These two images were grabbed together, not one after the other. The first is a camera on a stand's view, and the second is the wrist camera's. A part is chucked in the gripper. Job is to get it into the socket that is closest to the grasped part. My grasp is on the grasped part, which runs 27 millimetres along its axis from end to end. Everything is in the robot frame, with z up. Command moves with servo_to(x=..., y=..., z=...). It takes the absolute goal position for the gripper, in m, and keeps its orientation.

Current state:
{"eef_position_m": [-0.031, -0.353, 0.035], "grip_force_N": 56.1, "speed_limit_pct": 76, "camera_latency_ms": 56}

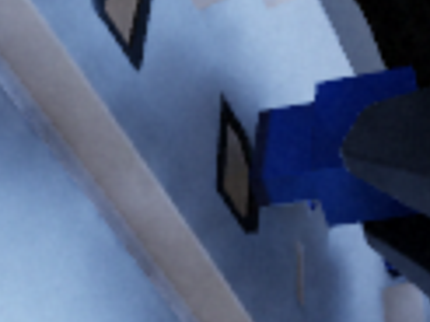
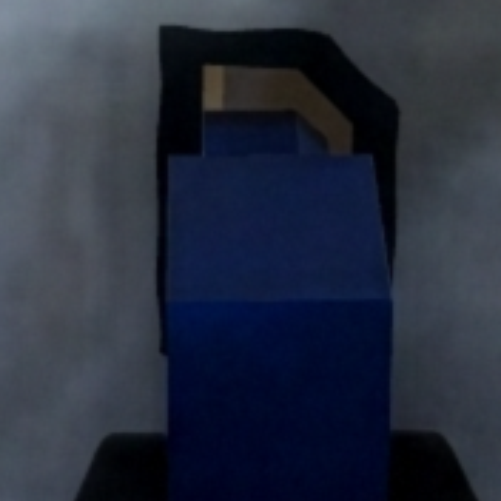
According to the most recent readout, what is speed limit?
76%
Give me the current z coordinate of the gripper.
0.035 m
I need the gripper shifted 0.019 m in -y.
servo_to(x=-0.031, y=-0.372, z=0.035)
